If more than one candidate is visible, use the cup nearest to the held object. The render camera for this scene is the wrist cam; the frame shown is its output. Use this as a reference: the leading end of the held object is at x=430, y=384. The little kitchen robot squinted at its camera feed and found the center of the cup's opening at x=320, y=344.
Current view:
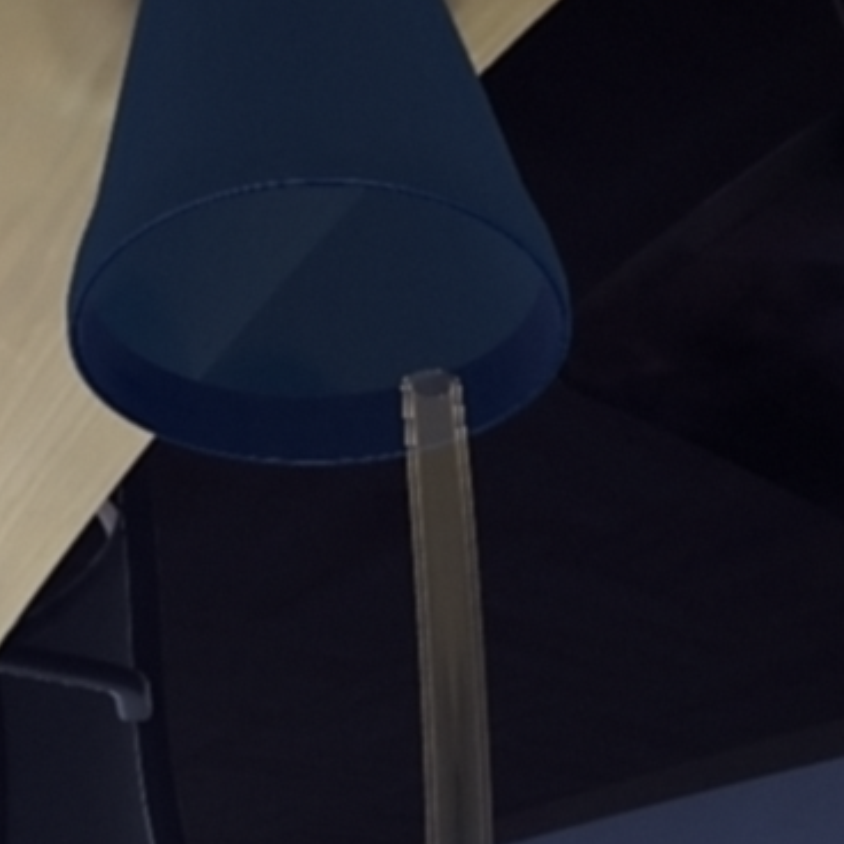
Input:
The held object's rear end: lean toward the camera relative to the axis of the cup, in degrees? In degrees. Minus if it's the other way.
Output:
0
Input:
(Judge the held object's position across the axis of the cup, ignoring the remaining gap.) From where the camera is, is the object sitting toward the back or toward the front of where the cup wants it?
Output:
front
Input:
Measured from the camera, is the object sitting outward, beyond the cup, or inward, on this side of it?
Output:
Inward
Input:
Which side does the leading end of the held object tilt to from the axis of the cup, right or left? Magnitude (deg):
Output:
Right, 1°
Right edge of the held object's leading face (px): x=459, y=384
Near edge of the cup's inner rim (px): x=292, y=186
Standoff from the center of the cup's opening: 0.0108 m
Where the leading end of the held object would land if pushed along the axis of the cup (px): x=425, y=335
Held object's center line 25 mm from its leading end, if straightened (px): x=443, y=509
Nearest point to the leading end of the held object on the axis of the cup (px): x=323, y=392
